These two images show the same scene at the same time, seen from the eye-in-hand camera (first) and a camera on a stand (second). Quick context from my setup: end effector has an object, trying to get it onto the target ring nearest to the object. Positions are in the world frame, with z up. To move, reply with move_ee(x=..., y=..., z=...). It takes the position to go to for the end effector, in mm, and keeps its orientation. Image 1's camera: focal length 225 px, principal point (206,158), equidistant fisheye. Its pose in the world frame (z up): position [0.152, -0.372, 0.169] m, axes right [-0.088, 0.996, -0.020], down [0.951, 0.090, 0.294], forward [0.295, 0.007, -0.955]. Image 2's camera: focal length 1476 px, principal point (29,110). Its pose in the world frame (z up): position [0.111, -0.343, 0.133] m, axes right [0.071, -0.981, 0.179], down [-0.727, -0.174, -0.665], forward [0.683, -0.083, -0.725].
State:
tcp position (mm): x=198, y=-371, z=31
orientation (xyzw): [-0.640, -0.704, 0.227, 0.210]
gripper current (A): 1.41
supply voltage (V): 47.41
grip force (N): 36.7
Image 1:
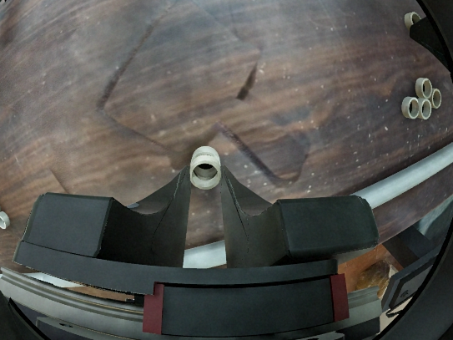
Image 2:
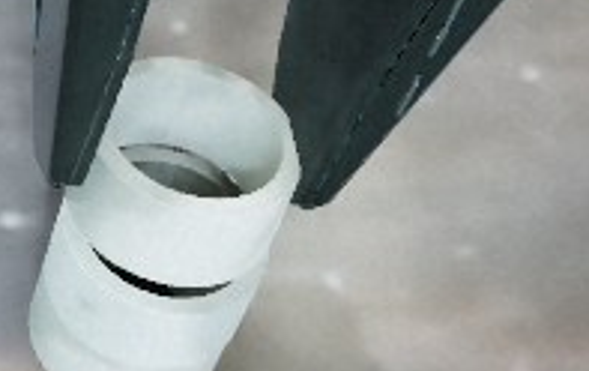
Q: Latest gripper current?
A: 1.41 A
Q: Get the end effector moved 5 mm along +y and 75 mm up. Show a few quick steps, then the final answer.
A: Now at x=198, y=-371, z=31
Move by x=0, y=5, z=75
x: 198 + 0 = 198
y: -371 + 5 = -366
z: 31 + 75 = 106
So: move_ee(x=198, y=-366, z=106)
